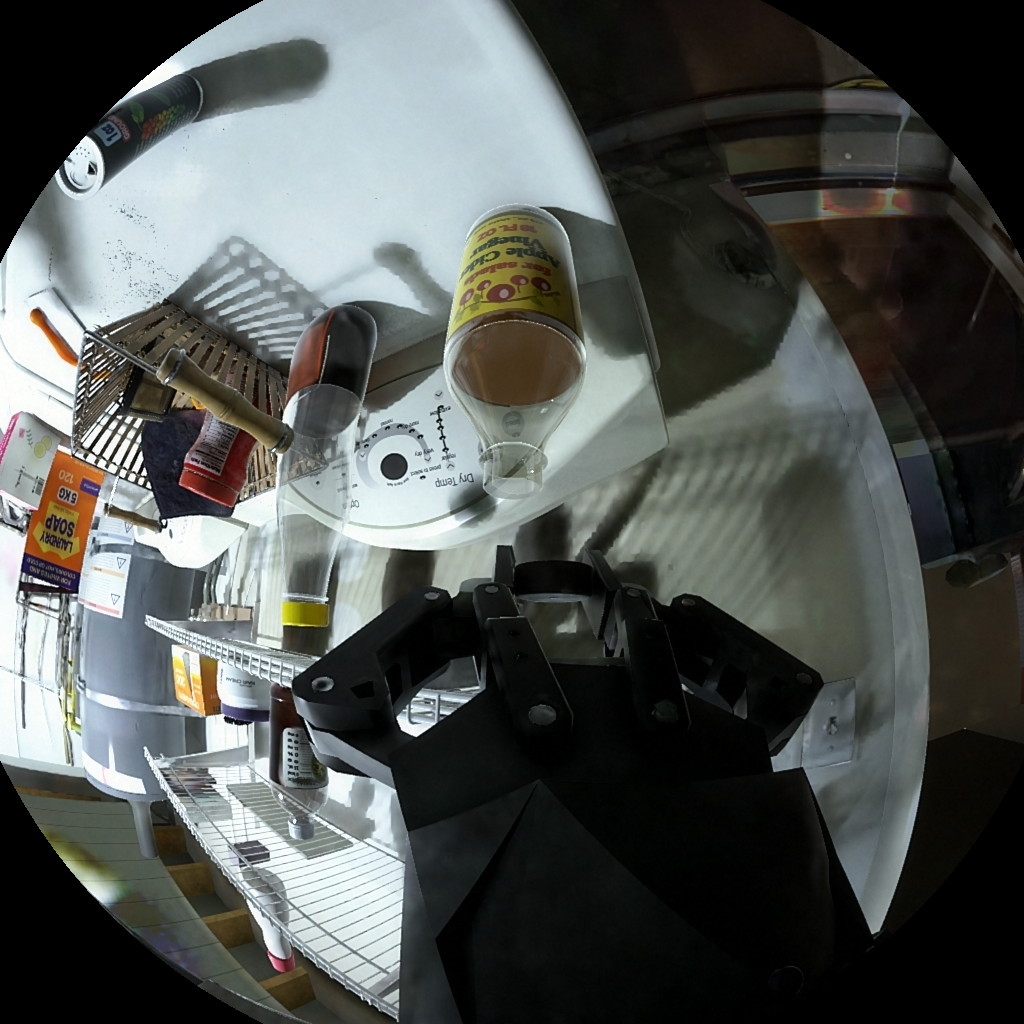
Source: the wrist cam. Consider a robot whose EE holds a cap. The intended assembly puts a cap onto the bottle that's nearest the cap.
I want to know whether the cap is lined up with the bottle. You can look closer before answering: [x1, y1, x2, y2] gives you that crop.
[450, 460, 670, 680]
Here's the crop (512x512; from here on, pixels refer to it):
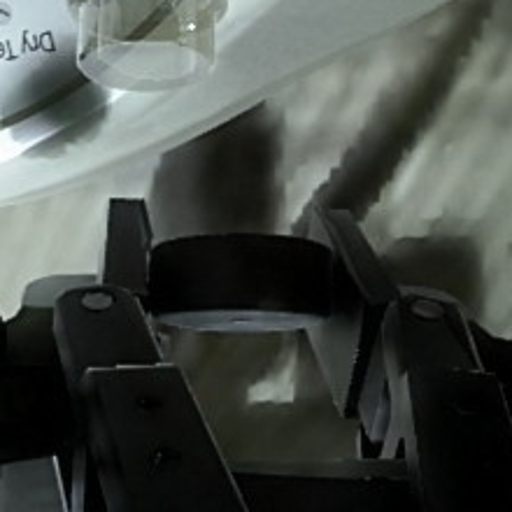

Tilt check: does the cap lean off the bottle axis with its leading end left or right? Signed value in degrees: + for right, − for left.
1

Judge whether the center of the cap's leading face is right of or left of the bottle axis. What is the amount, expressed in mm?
16.2 mm right

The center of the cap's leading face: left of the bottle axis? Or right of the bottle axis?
Right

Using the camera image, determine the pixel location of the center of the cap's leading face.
[241, 252]

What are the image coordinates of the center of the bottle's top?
[145, 68]

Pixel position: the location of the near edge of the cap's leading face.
[246, 232]

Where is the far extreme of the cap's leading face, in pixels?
[236, 268]

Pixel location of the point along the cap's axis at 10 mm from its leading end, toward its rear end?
[240, 311]

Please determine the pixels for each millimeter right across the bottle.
5.7

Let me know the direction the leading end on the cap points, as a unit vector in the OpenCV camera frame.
[0.04, -0.94, 0.34]

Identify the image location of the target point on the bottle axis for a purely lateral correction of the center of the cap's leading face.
[143, 251]

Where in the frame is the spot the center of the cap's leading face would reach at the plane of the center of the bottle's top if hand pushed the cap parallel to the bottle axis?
[237, 70]
